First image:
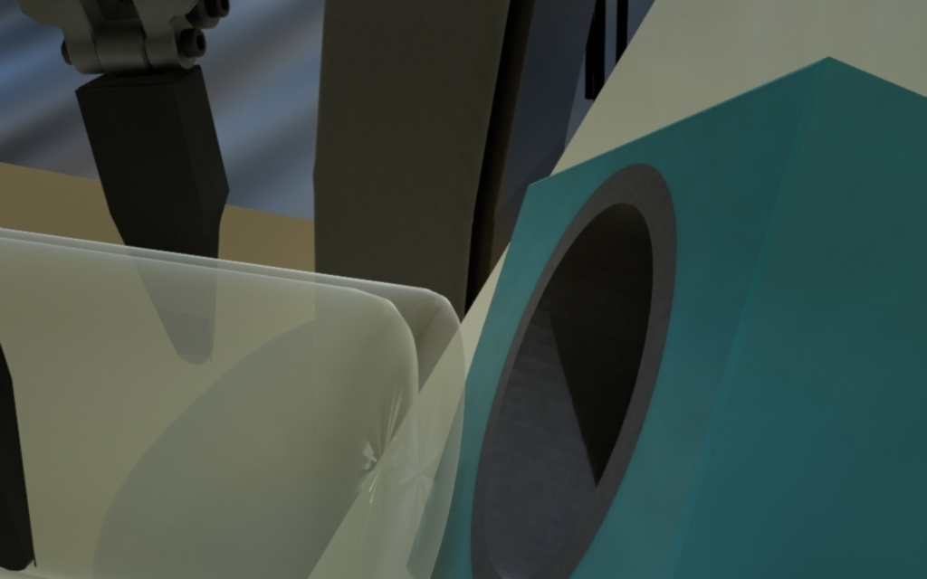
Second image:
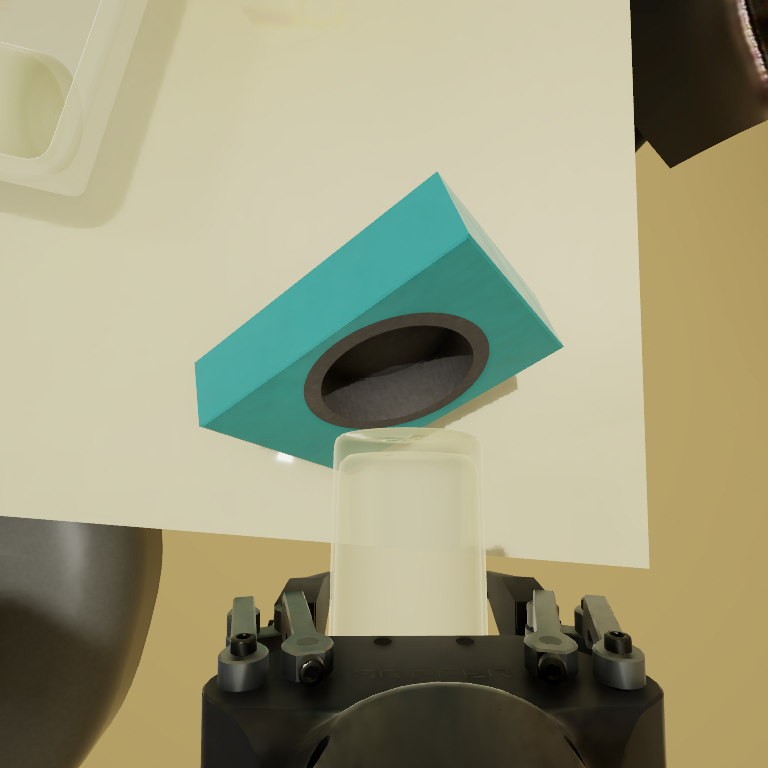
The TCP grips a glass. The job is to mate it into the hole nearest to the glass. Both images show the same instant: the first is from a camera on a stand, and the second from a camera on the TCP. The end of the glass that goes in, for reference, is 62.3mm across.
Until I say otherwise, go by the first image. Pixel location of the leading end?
(426, 473)
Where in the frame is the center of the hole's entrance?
(559, 386)
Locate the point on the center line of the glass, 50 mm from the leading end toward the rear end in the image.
(159, 425)
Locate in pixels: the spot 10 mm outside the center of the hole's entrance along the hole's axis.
(502, 368)
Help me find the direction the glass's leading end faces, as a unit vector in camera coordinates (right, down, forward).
[0.97, 0.14, -0.21]
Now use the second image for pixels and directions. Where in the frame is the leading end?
(407, 436)
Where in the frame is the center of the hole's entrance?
(398, 378)
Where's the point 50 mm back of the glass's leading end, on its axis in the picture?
(407, 558)
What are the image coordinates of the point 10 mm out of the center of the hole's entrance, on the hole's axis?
(405, 398)
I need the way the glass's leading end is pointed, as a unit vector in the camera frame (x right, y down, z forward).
[0.01, -0.98, 0.22]
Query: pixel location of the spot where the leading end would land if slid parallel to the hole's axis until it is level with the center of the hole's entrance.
(399, 409)
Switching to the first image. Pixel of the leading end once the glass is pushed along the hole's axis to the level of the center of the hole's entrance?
(499, 495)
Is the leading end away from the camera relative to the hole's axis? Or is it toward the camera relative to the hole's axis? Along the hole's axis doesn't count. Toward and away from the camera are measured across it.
away
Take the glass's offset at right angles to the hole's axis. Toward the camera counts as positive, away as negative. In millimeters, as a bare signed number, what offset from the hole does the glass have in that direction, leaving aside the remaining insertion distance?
-15
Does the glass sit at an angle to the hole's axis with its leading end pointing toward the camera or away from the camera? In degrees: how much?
toward, 25°
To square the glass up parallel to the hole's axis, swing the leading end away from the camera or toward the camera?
away
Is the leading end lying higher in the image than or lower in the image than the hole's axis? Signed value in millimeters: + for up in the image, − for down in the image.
-20
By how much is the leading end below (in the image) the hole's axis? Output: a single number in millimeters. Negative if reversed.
20
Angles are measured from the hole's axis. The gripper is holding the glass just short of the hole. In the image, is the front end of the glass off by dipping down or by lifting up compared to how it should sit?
up
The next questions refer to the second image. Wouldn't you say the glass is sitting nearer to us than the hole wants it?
No
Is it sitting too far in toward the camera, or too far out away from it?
Too far out away from it
